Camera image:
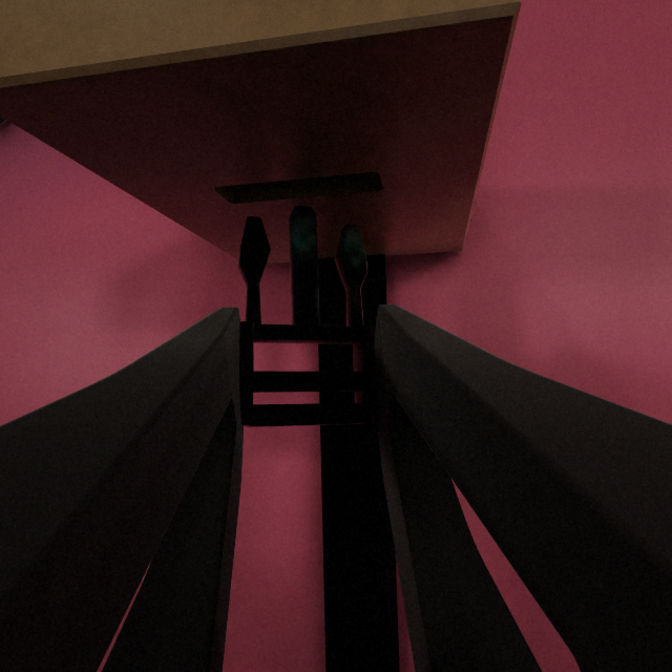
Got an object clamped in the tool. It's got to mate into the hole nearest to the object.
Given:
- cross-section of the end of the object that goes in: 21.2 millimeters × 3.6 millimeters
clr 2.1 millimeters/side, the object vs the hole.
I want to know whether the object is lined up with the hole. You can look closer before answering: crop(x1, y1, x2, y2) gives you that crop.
crop(200, 70, 610, 480)
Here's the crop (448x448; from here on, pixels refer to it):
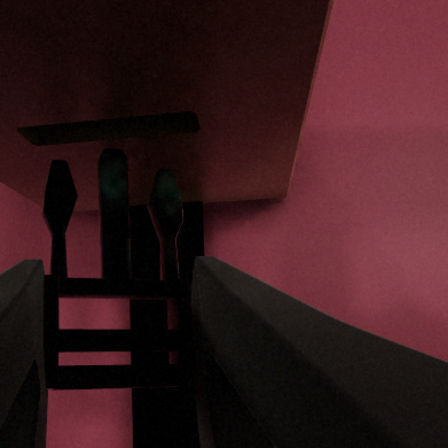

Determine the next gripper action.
Swing the object's rear end 7° further from the camera, pivoting on its leading end. Turn it 26° anticlockwise, as seen from its rear end. Shift the object 7 mm nearer to the camera. Then slide it straight in.

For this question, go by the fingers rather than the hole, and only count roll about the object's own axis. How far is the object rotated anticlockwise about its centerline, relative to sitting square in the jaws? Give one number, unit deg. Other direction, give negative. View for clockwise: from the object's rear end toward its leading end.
-12

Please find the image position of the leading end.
[112, 152]

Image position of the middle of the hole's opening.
[108, 129]

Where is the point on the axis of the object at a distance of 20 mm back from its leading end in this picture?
[115, 279]

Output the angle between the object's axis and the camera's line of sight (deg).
65°

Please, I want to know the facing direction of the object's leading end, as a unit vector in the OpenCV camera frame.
[-0.04, -0.98, 0.20]

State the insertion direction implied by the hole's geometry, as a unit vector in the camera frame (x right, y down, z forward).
[-0.02, -1.00, 0.08]

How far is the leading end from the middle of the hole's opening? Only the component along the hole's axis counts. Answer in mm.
1 mm

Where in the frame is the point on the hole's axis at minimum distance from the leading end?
[109, 136]

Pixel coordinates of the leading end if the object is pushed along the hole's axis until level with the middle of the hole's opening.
[112, 146]
